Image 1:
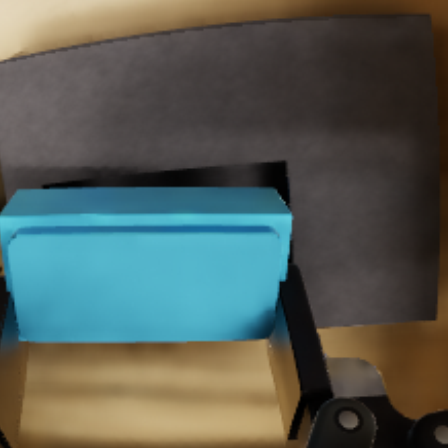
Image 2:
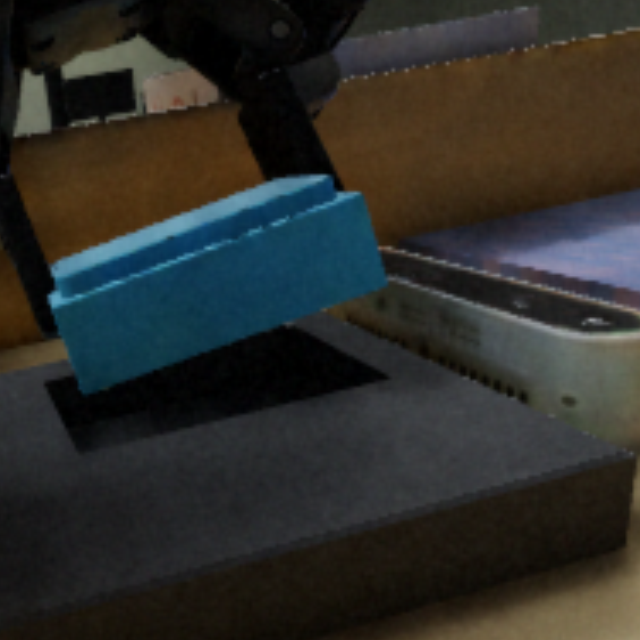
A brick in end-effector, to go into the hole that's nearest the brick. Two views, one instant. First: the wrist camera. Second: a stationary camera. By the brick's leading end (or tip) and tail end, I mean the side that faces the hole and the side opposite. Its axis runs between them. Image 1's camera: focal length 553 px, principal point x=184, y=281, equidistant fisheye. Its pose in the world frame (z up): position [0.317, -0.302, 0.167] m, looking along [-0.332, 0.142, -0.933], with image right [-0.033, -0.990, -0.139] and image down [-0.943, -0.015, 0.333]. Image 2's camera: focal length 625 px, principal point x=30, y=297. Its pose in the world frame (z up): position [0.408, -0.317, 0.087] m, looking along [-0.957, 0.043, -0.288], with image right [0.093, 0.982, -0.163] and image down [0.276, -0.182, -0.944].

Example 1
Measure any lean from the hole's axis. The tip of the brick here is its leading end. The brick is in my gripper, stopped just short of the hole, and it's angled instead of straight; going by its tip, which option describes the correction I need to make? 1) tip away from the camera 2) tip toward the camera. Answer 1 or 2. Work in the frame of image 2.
1

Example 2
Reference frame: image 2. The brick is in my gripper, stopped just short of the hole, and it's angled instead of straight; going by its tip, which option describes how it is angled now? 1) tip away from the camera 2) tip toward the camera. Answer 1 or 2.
2

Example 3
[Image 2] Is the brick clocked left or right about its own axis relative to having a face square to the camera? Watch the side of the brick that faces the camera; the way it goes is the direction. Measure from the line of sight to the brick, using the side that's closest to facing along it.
right

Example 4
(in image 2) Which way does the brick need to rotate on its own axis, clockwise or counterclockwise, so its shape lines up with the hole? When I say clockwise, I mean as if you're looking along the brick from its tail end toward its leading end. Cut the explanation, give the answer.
counterclockwise

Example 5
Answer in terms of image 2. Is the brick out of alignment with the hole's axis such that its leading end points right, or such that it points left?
right

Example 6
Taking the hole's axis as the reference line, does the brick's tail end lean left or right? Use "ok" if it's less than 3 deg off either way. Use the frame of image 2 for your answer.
left

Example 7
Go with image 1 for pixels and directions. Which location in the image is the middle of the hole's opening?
x=167, y=236

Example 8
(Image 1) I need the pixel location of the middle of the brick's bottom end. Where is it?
x=146, y=246

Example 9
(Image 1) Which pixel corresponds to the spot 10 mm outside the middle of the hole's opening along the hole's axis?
x=160, y=246

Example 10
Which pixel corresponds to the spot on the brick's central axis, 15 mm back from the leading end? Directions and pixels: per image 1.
x=145, y=272

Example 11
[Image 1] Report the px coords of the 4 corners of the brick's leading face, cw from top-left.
x=17, y=189, x=275, y=187, x=265, y=300, x=29, y=302

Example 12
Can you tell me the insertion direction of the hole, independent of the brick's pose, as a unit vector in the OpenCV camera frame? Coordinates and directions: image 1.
[0.14, -0.33, 0.93]

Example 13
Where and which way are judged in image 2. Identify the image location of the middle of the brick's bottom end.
x=211, y=324

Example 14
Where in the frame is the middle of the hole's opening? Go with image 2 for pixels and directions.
x=201, y=380

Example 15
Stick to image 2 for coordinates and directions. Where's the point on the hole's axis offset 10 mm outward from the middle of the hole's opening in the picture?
x=198, y=340

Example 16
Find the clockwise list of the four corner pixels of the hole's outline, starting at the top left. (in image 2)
x=43, y=382, x=293, y=325, x=392, y=378, x=78, y=454

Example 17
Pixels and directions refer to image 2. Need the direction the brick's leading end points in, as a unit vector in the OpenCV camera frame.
[0.35, 0.92, 0.16]

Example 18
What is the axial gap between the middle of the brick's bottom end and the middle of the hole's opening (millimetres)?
13.5

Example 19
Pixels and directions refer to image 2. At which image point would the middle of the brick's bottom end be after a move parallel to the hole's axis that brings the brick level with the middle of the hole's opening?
x=215, y=379

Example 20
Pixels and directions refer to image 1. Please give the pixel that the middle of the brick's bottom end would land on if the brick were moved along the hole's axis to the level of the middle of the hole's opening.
x=156, y=233
